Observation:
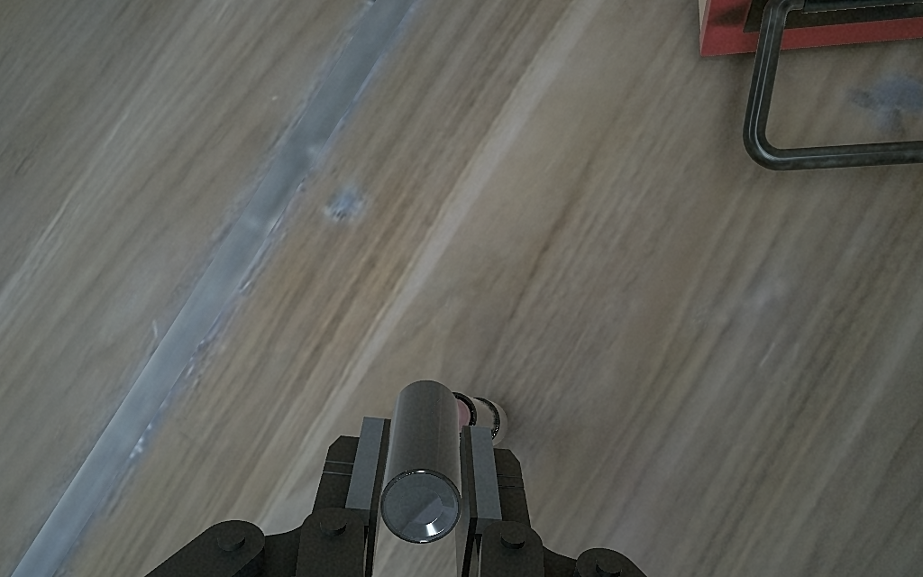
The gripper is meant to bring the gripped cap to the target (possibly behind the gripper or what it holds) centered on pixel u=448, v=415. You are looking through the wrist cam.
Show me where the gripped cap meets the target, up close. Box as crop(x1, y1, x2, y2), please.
crop(360, 340, 500, 480)
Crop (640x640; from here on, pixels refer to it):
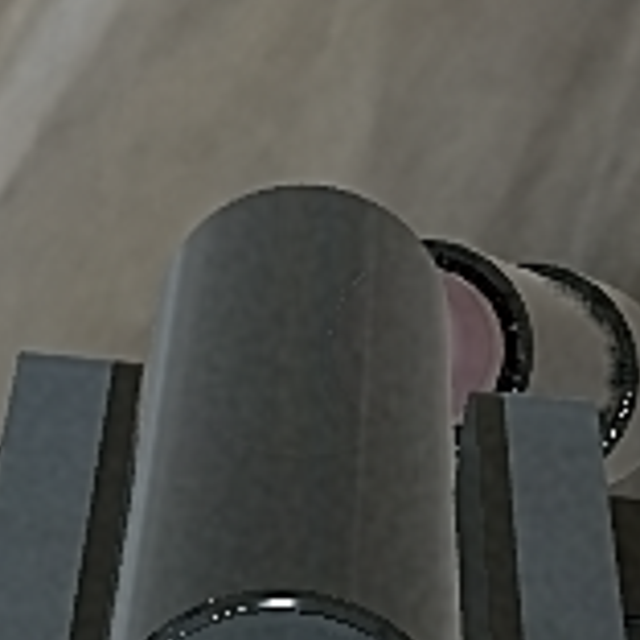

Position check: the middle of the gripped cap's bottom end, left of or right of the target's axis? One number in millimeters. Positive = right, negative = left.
0

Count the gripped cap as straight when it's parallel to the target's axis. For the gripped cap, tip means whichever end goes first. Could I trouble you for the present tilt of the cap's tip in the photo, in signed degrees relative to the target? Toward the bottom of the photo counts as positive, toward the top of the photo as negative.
-25°

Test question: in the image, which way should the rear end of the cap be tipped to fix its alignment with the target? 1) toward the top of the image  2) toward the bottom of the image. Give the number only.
1

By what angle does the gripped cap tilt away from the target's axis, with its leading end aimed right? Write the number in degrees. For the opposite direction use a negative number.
-12

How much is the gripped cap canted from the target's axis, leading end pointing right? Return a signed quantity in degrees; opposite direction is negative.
-12
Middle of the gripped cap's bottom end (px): (302, 323)
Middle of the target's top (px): (402, 345)
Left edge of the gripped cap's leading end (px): (156, 337)
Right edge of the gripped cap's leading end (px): (448, 309)
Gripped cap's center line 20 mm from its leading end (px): (295, 455)
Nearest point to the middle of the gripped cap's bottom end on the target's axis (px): (307, 322)
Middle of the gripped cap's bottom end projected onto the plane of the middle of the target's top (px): (399, 346)
